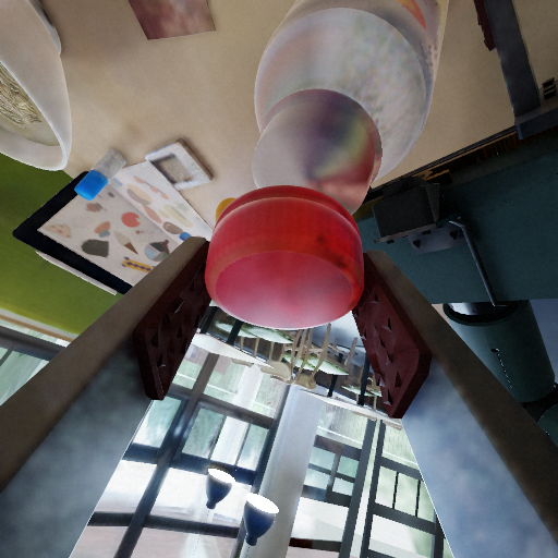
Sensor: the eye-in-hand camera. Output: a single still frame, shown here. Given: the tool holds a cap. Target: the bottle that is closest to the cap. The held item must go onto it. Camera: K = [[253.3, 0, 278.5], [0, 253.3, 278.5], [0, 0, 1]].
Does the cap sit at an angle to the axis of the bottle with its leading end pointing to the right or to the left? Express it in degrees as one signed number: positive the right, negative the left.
-13
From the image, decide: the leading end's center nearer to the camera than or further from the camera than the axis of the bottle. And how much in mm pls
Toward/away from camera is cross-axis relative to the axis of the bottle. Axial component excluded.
4.8 mm further
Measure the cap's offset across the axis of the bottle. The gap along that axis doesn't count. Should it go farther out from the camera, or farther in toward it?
Farther in toward the camera, 4.8 mm.
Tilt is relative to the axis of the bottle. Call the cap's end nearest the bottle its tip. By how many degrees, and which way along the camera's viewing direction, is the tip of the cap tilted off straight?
15° away from the camera
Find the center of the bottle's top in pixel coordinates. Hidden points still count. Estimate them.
(305, 185)
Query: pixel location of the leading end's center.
(285, 248)
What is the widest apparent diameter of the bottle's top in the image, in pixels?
120
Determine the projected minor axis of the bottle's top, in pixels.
93
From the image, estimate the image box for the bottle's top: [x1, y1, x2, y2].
[250, 126, 365, 224]
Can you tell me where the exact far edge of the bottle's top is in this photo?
(292, 219)
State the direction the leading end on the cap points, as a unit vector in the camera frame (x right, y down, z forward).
[0.06, -0.80, 0.60]
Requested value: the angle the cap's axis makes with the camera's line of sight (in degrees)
46
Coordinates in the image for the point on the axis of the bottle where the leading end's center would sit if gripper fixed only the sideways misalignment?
(284, 237)
